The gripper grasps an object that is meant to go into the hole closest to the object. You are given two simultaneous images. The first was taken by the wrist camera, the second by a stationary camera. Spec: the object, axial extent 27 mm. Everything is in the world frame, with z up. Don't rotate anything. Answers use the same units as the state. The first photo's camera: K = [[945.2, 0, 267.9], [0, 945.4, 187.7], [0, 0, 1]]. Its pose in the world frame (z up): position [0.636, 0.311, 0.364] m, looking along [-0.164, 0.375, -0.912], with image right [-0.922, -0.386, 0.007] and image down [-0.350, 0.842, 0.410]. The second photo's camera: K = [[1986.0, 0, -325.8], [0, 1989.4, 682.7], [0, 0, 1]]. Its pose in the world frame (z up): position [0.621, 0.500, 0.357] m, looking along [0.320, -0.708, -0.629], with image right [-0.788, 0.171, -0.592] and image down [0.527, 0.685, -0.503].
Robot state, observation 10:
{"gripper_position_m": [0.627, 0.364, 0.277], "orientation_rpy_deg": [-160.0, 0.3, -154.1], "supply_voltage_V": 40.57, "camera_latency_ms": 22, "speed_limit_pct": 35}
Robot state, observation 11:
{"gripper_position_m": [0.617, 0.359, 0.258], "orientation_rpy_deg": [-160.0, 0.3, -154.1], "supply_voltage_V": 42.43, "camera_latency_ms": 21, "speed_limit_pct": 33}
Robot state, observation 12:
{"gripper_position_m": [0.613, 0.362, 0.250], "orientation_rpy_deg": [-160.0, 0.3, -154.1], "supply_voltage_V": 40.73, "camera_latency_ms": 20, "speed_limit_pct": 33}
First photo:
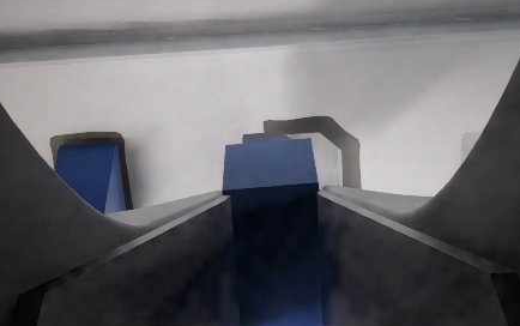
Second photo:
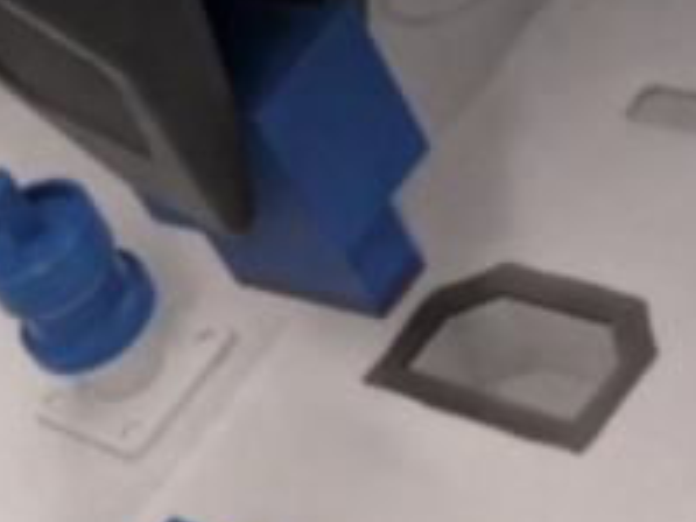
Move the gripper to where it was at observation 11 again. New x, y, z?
[0.617, 0.359, 0.258]

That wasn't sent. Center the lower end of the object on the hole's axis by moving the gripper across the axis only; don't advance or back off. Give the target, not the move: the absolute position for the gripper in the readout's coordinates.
[0.604, 0.366, 0.250]

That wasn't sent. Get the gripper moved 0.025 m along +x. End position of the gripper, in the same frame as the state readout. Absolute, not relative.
[0.638, 0.362, 0.250]
